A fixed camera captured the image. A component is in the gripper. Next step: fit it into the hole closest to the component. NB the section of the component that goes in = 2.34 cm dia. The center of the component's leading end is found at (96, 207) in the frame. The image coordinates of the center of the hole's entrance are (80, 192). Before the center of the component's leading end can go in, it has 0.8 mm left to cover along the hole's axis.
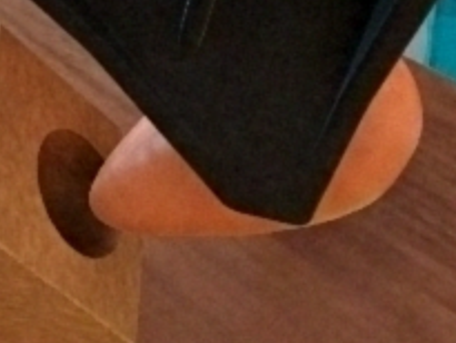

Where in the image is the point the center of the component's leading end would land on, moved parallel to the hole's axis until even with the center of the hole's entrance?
(92, 209)

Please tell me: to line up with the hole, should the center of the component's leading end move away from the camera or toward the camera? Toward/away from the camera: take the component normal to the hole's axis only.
toward

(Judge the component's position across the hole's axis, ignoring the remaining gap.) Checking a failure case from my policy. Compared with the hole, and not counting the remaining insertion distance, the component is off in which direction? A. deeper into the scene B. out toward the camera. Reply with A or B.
A

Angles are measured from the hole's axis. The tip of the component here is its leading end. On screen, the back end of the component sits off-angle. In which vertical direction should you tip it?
Down

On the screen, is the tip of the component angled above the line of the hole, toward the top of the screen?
No

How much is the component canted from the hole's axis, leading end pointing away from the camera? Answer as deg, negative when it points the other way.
2

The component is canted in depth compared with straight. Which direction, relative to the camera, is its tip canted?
Away from the camera

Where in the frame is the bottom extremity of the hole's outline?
(105, 257)

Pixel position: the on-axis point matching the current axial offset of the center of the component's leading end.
(84, 191)

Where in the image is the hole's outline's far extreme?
(115, 181)
